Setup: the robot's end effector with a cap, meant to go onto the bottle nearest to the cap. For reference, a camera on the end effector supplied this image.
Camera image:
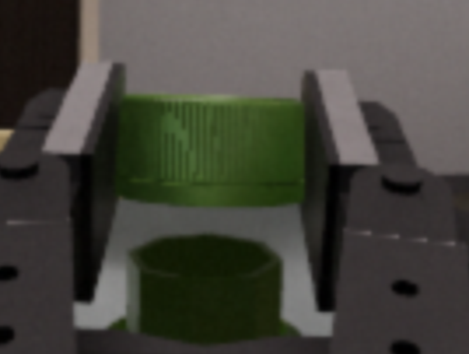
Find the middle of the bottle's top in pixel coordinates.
(204, 255)
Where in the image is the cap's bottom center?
(209, 196)
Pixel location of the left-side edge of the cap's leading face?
(114, 193)
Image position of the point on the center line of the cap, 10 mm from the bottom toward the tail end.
(211, 132)
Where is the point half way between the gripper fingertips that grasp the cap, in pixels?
(211, 137)
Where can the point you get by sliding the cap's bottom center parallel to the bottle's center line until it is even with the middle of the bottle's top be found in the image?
(208, 255)
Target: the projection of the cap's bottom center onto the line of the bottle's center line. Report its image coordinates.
(206, 195)
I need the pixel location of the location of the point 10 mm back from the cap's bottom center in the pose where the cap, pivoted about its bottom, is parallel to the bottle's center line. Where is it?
(210, 133)
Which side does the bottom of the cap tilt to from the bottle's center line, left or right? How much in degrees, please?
Left, 1°
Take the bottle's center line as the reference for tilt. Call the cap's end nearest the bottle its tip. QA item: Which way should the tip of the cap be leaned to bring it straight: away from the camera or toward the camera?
The tip should be leaned 8° away from the camera.
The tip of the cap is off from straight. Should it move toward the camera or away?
away
